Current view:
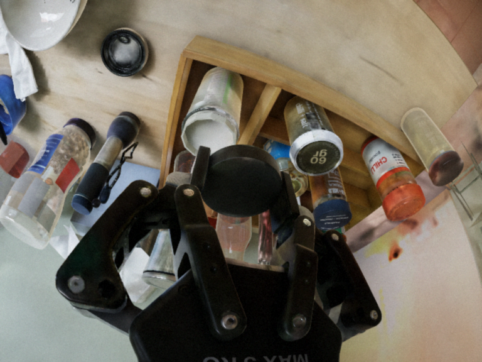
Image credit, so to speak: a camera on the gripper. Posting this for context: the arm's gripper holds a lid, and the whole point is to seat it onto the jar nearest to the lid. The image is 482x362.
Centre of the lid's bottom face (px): (240, 177)
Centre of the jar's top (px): (208, 140)
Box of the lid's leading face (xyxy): [201, 144, 279, 204]
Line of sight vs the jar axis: 41 deg
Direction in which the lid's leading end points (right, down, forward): [-0.02, -0.67, 0.75]
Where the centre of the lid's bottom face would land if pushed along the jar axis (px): (243, 135)
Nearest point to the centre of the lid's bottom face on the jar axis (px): (198, 182)
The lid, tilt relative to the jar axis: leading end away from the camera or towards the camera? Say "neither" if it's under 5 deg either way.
Away
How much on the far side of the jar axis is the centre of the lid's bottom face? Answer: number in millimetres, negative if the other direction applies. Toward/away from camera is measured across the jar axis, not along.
-10.6
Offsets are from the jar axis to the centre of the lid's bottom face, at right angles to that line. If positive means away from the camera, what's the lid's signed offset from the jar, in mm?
-10.6 mm
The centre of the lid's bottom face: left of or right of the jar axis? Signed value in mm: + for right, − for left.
+26.6
